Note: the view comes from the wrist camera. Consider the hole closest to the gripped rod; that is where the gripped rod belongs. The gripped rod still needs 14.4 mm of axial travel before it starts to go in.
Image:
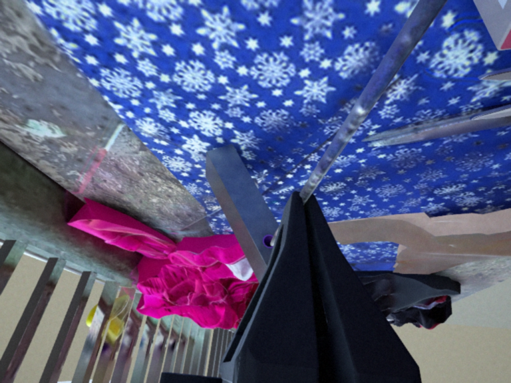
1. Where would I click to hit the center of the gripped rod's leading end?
(271, 244)
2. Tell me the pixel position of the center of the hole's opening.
(269, 241)
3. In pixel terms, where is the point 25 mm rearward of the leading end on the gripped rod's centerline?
(281, 230)
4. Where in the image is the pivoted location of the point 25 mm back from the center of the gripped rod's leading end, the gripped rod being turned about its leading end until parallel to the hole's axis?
(281, 230)
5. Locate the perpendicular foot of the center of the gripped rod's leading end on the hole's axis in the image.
(274, 234)
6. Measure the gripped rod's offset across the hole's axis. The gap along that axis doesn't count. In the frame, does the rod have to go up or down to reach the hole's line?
It has to go up in the frame.
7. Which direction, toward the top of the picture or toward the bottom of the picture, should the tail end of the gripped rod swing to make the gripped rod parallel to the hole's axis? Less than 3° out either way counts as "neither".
neither
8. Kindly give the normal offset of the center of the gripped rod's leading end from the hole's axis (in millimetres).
7
